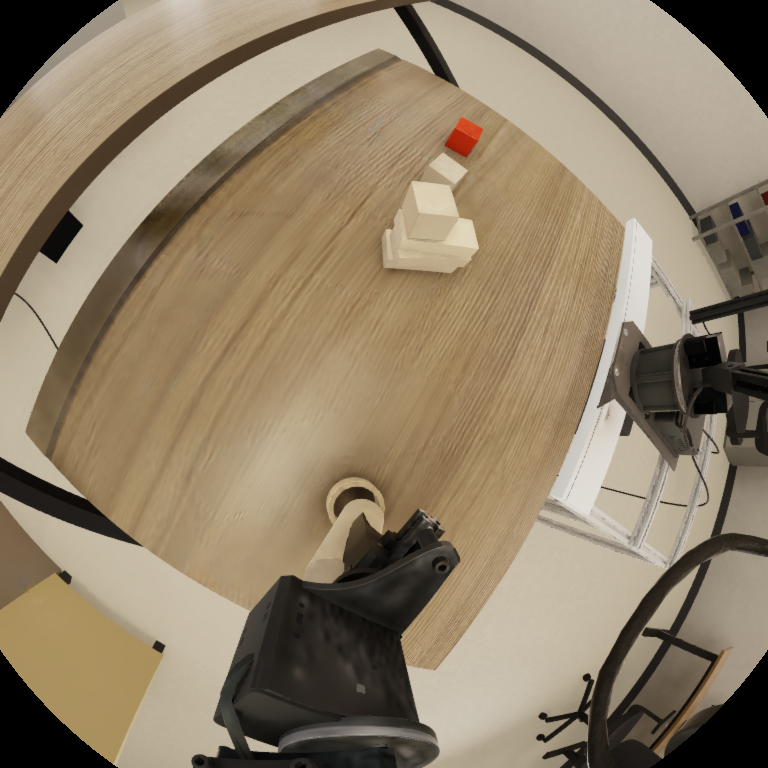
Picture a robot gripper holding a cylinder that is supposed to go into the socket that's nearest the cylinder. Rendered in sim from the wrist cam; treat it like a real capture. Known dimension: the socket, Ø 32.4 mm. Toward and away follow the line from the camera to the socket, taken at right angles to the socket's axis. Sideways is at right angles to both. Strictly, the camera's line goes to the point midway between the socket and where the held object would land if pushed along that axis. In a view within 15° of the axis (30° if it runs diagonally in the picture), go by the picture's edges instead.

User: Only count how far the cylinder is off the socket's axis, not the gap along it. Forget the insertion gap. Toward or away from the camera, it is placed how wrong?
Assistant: Too far away from the camera

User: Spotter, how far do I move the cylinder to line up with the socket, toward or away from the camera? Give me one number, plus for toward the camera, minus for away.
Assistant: +4.3 mm

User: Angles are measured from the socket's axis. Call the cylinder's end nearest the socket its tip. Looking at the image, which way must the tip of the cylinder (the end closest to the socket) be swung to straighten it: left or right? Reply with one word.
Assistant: left
